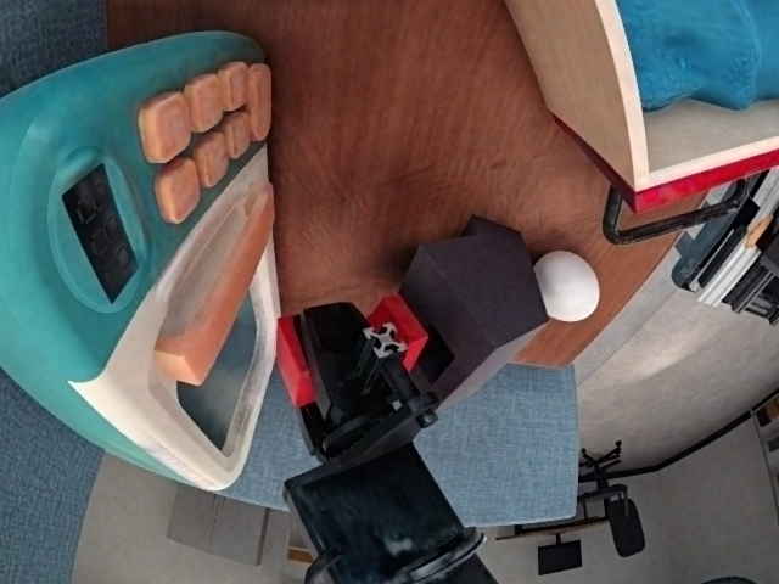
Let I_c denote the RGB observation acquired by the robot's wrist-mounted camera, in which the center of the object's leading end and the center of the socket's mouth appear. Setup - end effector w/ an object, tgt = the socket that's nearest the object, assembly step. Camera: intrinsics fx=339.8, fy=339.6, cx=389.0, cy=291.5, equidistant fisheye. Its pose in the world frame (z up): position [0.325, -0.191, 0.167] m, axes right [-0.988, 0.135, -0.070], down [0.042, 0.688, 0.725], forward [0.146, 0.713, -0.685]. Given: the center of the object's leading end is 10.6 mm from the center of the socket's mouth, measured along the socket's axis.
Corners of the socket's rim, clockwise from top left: [423, 310], [455, 357], [431, 385], [404, 342]

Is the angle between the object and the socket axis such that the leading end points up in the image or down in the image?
Down

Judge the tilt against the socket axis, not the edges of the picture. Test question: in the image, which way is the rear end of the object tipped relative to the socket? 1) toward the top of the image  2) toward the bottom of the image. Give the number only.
1

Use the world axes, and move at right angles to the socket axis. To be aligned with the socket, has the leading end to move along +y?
Yes
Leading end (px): [404, 334]

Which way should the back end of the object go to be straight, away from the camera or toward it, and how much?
Away from the camera, 2 degrees.

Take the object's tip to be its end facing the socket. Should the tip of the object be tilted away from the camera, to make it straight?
No
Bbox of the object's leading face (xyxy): [383, 293, 430, 372]
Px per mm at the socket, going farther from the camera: 1.1
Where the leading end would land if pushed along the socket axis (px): [421, 328]

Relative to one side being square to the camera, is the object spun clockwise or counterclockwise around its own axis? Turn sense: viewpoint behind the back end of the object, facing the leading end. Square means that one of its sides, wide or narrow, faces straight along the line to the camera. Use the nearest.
Counterclockwise

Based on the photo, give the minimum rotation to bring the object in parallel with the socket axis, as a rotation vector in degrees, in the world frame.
[-2, -1, 2]
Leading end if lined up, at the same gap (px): [411, 356]
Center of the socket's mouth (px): [427, 349]
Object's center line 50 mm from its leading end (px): [307, 359]

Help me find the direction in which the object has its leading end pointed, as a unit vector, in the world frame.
[-0.76, 0.38, -0.53]

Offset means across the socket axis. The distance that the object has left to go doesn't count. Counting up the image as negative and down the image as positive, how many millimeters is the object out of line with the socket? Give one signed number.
-11 mm

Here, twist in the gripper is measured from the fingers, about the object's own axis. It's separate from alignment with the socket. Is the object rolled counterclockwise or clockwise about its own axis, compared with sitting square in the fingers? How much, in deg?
Counterclockwise, 2°
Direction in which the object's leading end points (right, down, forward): [0.84, -0.16, 0.52]

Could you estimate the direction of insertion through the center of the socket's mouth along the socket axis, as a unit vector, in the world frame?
[-0.76, 0.33, -0.56]
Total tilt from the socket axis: 4°
